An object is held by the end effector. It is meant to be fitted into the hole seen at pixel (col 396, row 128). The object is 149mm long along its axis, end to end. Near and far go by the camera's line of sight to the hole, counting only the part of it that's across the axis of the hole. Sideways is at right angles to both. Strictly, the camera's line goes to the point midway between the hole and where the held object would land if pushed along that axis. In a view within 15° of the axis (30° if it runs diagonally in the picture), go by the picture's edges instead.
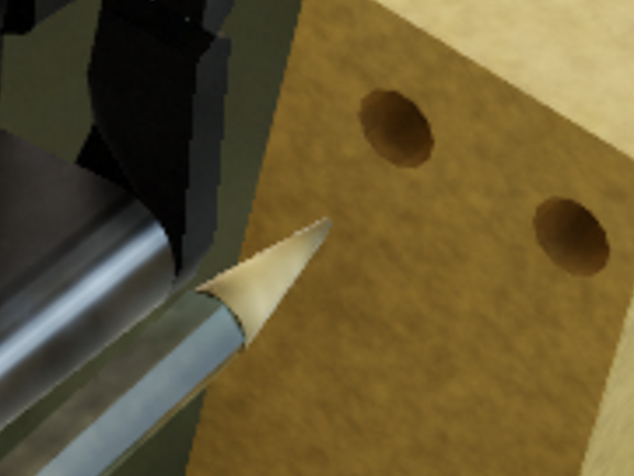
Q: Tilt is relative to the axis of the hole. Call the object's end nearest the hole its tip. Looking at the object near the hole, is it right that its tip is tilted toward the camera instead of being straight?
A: Yes

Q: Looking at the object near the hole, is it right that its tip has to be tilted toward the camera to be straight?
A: No

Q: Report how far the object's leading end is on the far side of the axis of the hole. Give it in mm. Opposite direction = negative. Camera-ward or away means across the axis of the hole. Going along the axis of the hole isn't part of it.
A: -6

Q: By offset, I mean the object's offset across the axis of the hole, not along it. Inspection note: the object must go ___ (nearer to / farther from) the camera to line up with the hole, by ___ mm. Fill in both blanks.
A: Farther from, 6 mm

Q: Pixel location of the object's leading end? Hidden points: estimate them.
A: [328, 222]

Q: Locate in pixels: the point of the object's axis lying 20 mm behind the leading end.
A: [188, 349]

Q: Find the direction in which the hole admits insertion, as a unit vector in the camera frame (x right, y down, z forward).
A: [0.54, -0.45, 0.71]

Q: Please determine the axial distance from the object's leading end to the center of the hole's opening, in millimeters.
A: 19

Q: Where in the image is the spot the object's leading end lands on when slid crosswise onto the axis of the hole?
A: [270, 231]

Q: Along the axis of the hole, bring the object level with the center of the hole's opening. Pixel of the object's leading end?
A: [453, 119]
